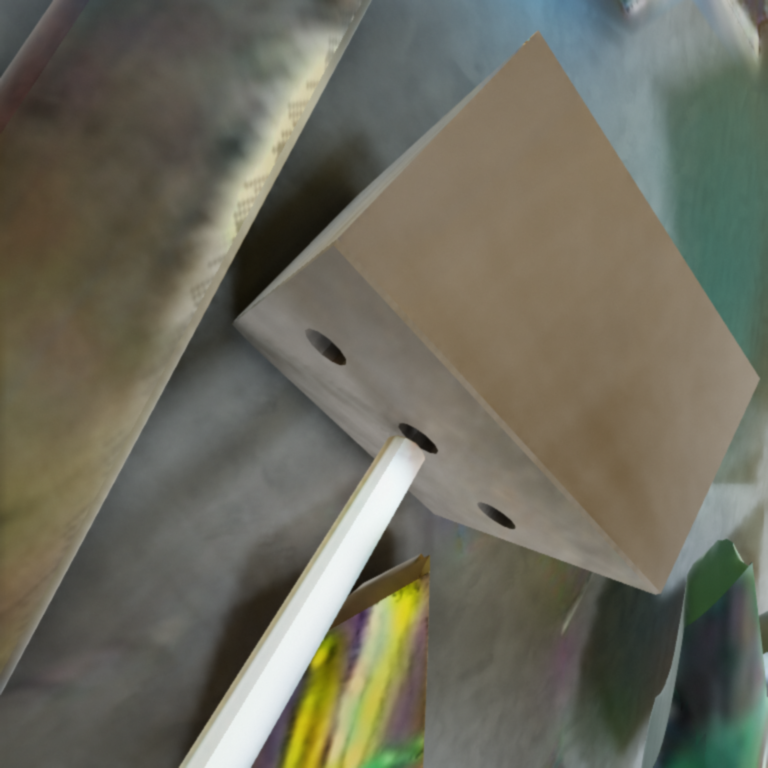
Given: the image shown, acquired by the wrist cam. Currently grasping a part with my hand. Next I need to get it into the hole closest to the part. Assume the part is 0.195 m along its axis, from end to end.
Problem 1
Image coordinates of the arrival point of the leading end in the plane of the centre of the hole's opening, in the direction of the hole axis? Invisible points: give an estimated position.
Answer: (412, 440)
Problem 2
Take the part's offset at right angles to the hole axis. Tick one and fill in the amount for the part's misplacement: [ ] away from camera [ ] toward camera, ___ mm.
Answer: Away from camera, 3.2 mm
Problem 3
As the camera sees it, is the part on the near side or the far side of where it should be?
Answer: the far side
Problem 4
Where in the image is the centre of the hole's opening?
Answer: (417, 438)
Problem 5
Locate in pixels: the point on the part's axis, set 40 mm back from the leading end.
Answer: (279, 661)
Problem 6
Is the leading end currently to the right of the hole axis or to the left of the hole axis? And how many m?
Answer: Left, 0.0006 m
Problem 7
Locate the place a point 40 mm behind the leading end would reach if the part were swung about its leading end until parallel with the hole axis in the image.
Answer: (263, 643)
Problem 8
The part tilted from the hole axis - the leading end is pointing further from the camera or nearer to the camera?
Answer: Further
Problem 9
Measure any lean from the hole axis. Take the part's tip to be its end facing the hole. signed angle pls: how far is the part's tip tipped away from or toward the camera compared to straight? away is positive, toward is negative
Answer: +13°
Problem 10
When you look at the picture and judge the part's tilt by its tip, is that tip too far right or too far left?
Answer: The tip is too far left.
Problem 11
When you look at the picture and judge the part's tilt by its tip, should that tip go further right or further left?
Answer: The tip should go further right.
